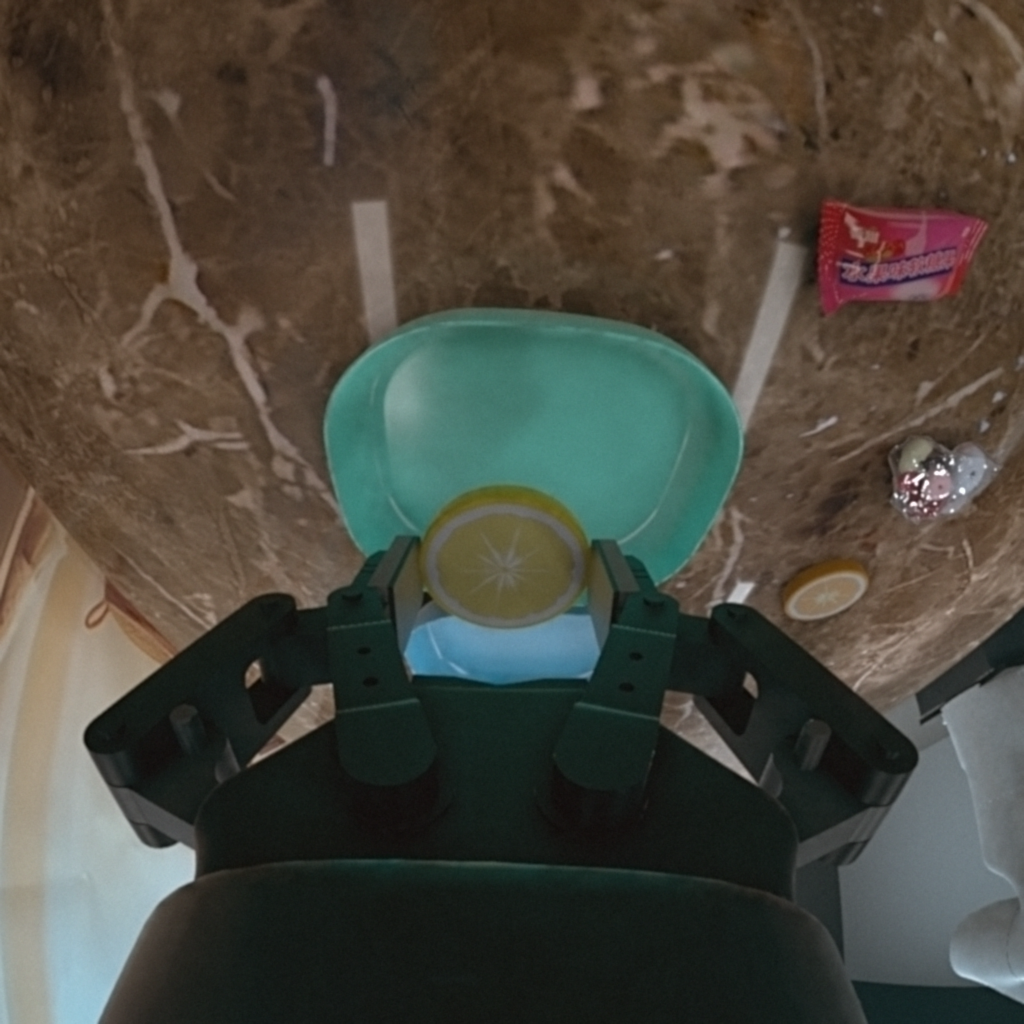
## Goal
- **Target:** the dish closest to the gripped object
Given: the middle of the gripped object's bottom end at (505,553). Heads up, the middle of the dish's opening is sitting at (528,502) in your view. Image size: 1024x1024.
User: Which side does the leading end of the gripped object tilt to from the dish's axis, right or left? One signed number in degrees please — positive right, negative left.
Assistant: -1

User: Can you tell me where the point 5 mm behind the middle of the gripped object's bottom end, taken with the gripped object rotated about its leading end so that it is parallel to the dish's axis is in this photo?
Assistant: (504,566)

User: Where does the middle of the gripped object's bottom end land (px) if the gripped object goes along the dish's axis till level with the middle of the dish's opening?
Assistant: (508,504)

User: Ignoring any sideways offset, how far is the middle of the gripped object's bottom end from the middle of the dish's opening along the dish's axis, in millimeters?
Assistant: 20.1 mm

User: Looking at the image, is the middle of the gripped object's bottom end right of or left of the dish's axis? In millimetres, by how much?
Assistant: 6.8 mm left

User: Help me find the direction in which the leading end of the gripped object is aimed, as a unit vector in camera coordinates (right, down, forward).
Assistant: [0.01, -0.55, 0.83]

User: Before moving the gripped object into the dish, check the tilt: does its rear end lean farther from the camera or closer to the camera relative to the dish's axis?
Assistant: Closer

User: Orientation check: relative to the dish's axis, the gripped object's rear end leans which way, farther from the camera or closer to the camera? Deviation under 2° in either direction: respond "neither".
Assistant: Closer

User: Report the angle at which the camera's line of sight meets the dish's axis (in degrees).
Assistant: 49
